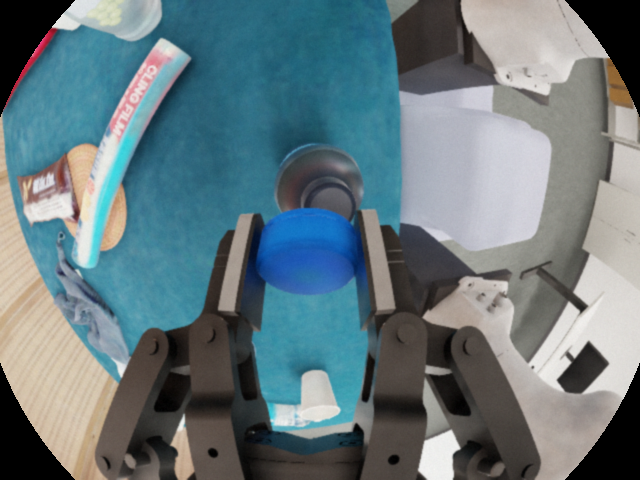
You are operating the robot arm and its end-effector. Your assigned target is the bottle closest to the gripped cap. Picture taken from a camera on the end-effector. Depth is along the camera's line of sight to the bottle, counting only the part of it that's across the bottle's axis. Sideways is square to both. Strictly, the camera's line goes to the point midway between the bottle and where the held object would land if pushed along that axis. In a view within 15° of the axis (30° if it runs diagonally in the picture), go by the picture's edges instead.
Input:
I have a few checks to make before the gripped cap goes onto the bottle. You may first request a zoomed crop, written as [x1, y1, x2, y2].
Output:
[220, 140, 410, 330]
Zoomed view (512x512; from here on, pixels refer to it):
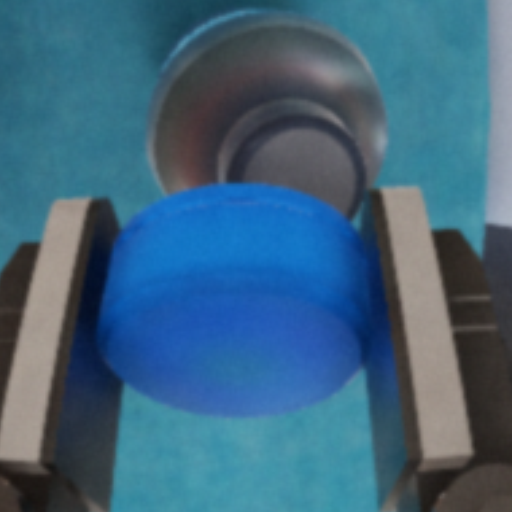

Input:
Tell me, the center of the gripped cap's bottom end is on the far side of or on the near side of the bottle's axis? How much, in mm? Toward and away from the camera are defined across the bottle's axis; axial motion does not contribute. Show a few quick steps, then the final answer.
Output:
Leading end at [238, 270], bottle at [299, 187]
Gap along the axis ≈ 35.5 mm
Pushed straight on, it lands at [221, 188]
Its miss has a component of 28.1 px to the near side
Scale that way ≈ 5.01 px/mm
Offset = 28.1 / 5.01 = 5.6 mm
Answer: near side, 5.6 mm

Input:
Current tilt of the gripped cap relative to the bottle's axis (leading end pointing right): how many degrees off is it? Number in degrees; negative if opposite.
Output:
14

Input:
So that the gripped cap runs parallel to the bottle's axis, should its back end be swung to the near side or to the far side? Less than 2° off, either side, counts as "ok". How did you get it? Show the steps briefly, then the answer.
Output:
Leading end at [238, 270]
10 mm back along its center line: [237, 331]
If it were straight, that would be at [246, 305]
The difference has a component of 25.1 px to the far side
At about 7.03 px/mm, that's 25.1 / 7.03 = 3.6 mm
Its back end leans asin(3.6 / 10) = 21° that way, so its leading end points to the near side
Answer: near side

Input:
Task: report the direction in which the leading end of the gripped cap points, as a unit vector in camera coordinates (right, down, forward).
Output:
[-0.02, -0.77, 0.64]

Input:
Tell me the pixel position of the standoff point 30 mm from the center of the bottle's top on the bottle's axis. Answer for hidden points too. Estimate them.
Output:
[335, 251]

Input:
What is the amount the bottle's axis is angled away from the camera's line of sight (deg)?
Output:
21°
